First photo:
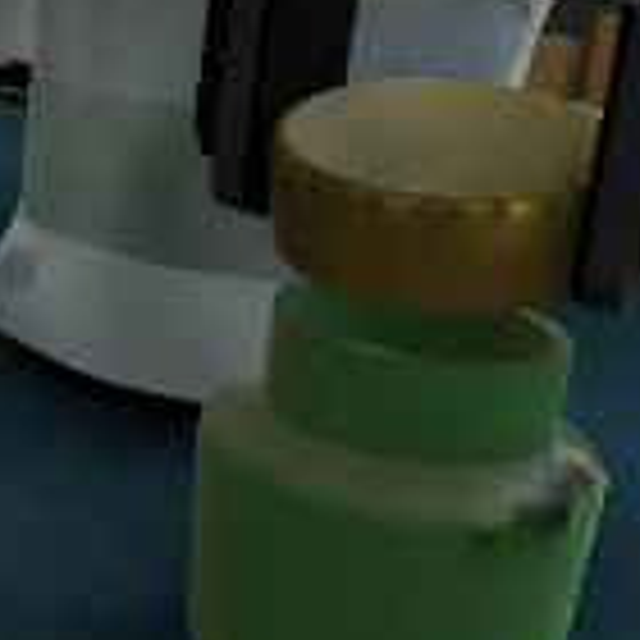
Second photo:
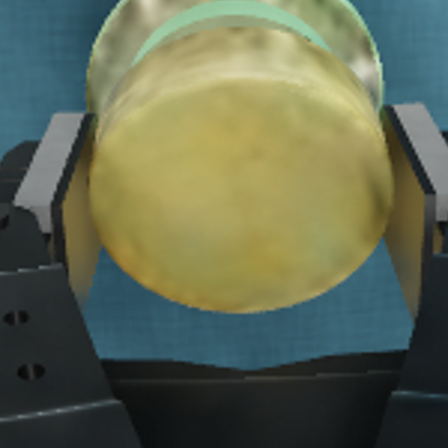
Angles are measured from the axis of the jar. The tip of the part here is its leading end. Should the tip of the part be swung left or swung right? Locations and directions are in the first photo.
It should be swung left.
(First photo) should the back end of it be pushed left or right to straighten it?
right
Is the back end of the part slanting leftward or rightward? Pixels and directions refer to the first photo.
It slants leftward.
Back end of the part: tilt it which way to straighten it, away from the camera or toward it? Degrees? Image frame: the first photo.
Away from the camera, 13°
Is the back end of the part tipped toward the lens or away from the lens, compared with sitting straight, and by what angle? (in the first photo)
Toward the lens, 13°
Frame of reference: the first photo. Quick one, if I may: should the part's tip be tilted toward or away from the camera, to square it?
Toward
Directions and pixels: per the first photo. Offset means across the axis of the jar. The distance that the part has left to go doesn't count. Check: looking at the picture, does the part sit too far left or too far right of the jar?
Too far right
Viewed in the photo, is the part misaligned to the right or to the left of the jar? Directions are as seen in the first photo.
Right
